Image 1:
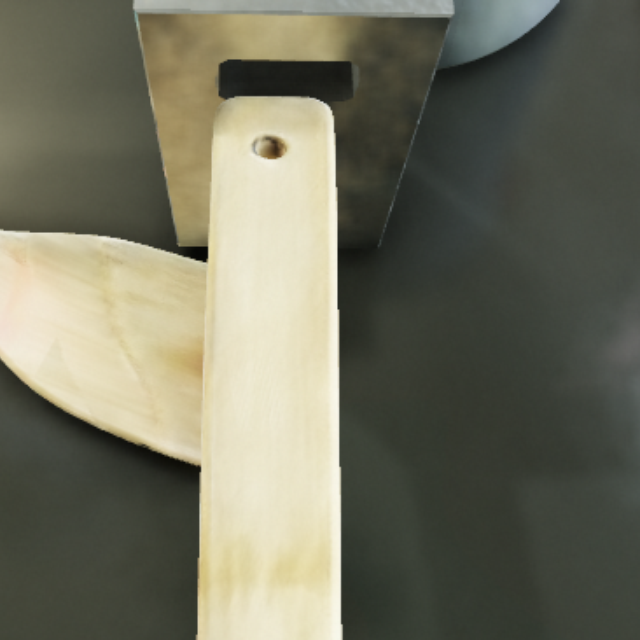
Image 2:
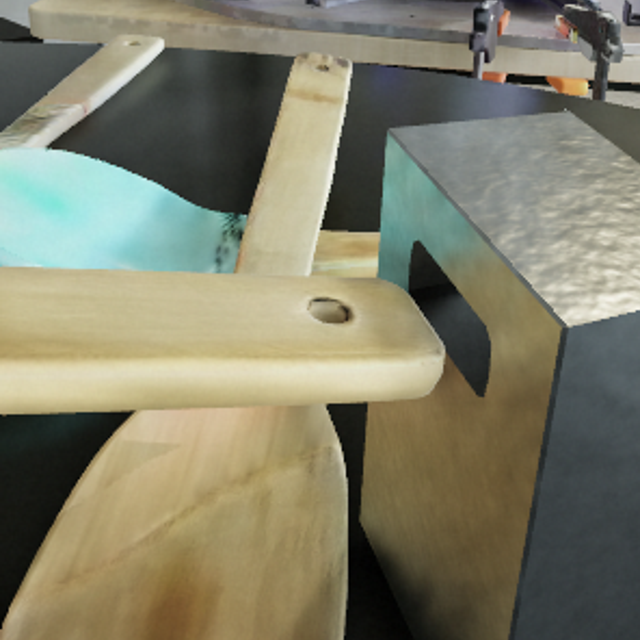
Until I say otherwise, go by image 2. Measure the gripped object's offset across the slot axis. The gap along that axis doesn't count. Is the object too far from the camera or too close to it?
Too far from the camera, by 5.4 mm.

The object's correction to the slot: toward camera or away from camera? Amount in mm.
Toward camera, 5.4 mm.

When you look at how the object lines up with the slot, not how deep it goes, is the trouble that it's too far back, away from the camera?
Yes

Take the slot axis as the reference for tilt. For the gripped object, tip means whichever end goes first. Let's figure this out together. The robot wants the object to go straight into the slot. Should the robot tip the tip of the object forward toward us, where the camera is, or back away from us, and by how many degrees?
Forward toward us, 6 degrees.

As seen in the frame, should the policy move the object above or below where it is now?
Above

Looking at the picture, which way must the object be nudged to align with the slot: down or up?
Up

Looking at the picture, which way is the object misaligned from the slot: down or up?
Down

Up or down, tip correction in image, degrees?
Up 9°
